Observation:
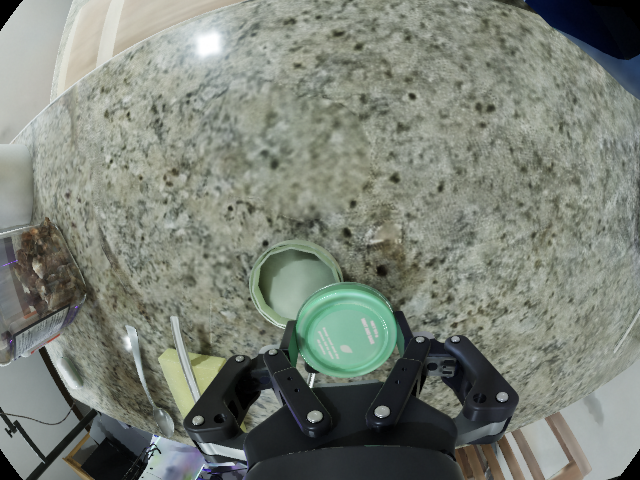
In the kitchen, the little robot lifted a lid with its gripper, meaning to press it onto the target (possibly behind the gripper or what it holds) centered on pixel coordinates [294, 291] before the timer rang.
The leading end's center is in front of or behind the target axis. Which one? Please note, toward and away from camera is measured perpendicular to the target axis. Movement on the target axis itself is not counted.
Behind

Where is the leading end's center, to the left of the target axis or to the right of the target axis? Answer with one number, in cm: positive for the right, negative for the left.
3.99

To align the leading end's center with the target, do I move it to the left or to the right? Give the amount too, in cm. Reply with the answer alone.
Left, 3.99 cm

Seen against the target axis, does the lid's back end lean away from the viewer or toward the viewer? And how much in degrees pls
Toward, 1.6°
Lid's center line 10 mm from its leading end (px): [346, 336]
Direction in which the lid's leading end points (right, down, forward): [0.07, -0.18, 0.98]
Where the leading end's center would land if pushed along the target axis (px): [346, 326]
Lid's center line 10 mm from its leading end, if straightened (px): [346, 336]
